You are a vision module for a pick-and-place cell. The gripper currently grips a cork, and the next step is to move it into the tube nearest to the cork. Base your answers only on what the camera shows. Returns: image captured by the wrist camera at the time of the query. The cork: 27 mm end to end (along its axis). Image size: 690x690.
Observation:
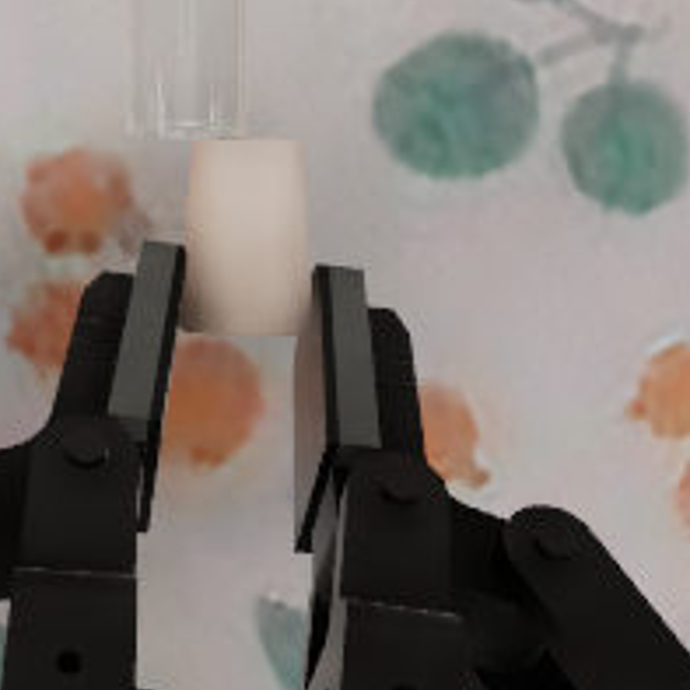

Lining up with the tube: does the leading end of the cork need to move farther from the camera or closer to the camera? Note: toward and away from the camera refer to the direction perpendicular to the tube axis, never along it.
Farther
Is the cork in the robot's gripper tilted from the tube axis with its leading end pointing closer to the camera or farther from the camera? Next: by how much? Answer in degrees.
Closer, 2 deg
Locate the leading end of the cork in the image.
(247, 140)
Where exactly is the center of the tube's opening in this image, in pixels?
(185, 132)
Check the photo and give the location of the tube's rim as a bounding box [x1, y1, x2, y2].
[133, 127, 238, 138]
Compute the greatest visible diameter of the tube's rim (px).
106 px
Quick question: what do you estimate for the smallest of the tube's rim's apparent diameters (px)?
11 px
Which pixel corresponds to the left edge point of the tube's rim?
(132, 133)
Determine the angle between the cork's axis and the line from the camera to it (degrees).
87 deg
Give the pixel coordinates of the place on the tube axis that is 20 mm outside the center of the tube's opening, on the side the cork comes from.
(185, 256)
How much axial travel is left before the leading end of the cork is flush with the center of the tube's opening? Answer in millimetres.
3 mm
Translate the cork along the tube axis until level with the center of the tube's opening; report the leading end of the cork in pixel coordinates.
(247, 117)
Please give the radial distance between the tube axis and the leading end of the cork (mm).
23 mm
